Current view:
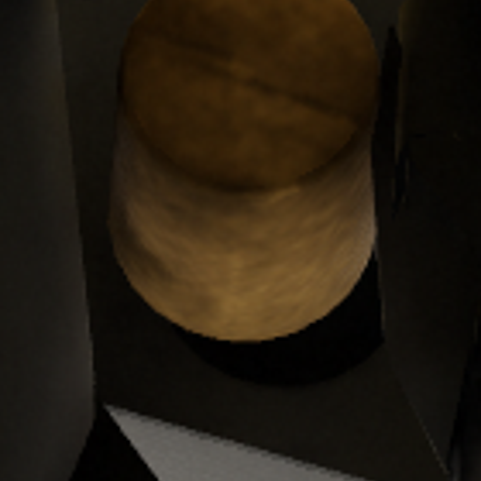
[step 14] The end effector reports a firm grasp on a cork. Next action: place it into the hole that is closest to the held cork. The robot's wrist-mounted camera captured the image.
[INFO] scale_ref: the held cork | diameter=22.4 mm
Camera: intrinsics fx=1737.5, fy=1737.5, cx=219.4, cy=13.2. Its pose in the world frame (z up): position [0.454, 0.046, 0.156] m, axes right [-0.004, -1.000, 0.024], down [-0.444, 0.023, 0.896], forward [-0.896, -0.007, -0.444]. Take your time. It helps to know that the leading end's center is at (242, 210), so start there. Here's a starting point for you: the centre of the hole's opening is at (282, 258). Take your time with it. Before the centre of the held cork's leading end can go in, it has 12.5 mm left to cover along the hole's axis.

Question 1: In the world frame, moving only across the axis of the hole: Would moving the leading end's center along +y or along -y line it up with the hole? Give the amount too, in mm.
-y, 3.7 mm
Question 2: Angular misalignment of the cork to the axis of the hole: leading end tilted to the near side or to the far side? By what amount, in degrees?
far side, 2°
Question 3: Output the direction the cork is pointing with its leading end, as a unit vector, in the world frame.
[-1.00, 0.01, -0.03]
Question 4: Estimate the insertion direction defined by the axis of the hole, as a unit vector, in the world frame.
[-1.00, 0.00, 0.00]
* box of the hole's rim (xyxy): [152, 138, 412, 386]
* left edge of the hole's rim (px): (152, 250)
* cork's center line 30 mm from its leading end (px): (249, 73)
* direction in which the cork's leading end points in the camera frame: [0.00, 0.41, 0.91]
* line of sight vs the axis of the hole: 18°
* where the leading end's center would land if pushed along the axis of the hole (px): (241, 258)
